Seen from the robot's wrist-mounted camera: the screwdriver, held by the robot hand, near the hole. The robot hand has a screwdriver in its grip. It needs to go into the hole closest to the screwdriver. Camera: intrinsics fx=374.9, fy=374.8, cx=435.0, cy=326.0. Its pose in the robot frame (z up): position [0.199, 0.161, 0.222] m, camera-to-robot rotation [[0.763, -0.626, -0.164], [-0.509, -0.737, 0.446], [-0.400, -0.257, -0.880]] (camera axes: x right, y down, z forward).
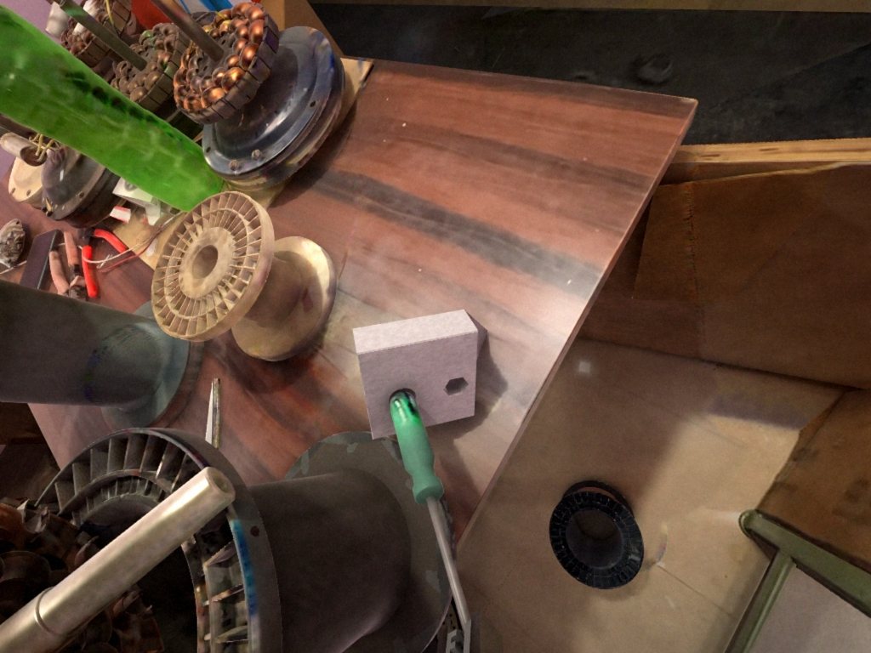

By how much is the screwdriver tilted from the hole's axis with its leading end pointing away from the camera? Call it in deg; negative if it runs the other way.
+1
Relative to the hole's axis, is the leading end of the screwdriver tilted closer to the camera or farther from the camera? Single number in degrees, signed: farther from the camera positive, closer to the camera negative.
+1
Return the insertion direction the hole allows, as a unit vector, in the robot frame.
[0.00, 0.89, -0.46]
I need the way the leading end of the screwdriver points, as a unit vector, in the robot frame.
[-0.02, 0.89, -0.47]
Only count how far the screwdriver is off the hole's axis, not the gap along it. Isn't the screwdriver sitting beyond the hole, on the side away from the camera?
No
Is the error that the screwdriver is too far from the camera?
No
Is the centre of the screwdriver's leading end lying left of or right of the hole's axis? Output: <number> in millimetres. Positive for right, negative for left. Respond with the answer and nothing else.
-0.7
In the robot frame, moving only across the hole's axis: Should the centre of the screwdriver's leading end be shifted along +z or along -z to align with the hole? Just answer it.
-z
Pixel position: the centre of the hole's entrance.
x=402, y=398
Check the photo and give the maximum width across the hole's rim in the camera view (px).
28 px
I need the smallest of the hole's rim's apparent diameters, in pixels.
20 px
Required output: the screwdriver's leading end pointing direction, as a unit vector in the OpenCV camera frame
[-0.28, -0.52, 0.81]
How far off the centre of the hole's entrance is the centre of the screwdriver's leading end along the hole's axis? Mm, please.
2.3 mm
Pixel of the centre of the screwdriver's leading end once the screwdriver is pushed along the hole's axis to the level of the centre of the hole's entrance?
x=400, y=395
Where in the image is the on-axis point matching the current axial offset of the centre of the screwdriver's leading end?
x=403, y=401
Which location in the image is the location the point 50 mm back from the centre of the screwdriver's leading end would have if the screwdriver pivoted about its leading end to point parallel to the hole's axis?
x=421, y=468
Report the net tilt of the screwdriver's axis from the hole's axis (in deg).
1°
